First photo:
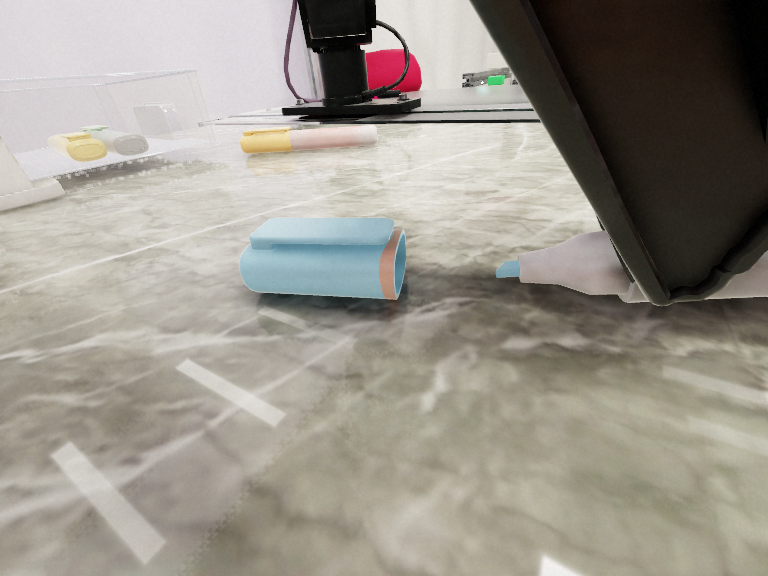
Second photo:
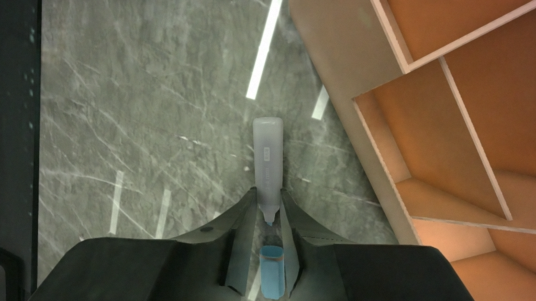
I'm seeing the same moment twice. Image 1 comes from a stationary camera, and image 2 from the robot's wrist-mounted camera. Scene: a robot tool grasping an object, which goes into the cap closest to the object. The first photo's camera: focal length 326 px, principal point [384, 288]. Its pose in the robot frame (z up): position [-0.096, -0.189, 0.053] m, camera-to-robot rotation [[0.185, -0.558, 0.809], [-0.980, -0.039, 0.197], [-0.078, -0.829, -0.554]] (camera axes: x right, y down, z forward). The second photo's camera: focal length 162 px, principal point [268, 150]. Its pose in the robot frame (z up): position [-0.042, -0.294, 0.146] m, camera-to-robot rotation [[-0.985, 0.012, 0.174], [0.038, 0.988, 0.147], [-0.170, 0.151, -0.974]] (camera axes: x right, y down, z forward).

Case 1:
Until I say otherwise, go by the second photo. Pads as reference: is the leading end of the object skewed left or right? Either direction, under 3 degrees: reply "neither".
neither
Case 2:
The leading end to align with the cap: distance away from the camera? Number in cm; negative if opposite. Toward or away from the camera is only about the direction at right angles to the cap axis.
-0.23
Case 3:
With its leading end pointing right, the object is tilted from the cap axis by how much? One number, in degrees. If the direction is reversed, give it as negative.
-1
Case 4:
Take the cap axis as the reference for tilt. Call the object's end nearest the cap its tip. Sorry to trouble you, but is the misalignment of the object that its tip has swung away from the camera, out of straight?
Yes
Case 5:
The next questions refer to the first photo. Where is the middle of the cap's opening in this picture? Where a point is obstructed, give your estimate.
[400, 262]
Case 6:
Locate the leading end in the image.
[495, 271]
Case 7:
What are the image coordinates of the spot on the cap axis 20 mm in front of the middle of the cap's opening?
[474, 264]
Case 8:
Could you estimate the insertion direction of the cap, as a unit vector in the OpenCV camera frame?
[-0.98, -0.04, 0.19]
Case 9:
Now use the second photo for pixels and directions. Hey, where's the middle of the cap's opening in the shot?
[271, 251]
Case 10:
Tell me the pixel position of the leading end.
[270, 225]
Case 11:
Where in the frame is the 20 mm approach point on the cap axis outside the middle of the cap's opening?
[270, 232]
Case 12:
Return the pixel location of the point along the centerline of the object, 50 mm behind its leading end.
[269, 178]
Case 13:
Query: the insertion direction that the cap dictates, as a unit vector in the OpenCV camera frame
[0.04, 0.99, 0.14]
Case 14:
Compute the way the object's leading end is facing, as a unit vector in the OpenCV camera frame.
[0.02, 0.95, 0.31]
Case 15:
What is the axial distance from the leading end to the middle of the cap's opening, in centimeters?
2.57 cm
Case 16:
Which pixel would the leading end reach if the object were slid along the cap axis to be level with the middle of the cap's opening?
[271, 249]
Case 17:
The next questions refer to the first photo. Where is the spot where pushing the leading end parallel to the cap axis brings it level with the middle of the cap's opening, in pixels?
[401, 268]
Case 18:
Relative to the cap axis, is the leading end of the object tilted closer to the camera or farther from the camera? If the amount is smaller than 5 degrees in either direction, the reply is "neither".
farther
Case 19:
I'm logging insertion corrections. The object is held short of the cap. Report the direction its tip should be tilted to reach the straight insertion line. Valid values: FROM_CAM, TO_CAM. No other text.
TO_CAM
